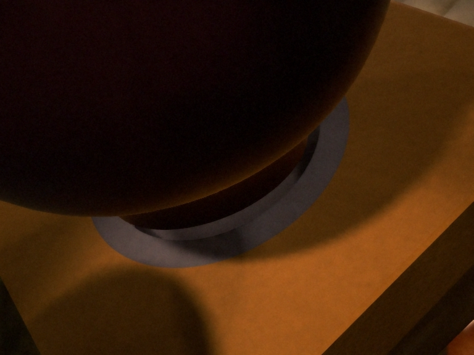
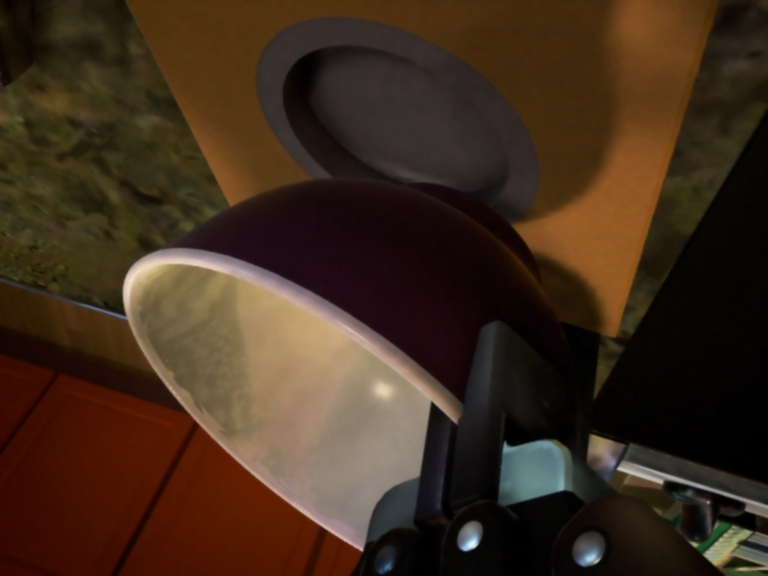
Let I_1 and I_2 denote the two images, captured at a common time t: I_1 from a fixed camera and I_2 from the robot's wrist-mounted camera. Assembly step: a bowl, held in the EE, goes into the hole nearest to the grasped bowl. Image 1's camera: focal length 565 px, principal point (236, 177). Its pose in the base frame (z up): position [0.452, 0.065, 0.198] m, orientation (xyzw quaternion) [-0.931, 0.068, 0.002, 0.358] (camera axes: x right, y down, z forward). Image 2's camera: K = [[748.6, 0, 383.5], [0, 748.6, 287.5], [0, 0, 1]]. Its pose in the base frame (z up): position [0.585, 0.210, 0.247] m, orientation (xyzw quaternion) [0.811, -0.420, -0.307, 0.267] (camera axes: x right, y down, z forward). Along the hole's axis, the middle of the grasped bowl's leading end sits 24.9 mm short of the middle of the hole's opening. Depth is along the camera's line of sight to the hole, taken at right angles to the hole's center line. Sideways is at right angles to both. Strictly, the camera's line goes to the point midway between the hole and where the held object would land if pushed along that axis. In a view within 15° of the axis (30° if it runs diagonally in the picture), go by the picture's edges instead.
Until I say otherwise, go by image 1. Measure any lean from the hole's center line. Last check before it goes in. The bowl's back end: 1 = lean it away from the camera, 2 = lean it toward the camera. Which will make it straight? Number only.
2
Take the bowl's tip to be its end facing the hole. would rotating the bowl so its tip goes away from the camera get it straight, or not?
yes
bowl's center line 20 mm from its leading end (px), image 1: (174, 84)
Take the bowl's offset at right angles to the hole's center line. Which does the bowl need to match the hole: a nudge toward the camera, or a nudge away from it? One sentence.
It needs a nudge away from the camera.
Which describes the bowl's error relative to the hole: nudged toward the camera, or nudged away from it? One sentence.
It's nudged toward the camera.
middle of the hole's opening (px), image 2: (392, 143)
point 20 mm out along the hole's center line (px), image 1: (183, 99)
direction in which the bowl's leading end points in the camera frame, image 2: [0.53, -0.67, 0.51]
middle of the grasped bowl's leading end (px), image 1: (204, 154)
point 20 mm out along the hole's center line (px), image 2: (363, 196)
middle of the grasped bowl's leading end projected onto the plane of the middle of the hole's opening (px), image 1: (240, 210)
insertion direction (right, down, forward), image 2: [0.40, -0.82, 0.42]
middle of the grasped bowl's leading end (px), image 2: (454, 258)
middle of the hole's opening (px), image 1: (210, 144)
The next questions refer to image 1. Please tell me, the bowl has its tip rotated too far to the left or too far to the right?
Too far to the left.
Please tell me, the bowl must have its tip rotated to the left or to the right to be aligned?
To the right.
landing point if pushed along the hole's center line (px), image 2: (486, 189)
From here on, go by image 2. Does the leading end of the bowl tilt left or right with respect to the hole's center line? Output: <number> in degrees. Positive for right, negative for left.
10
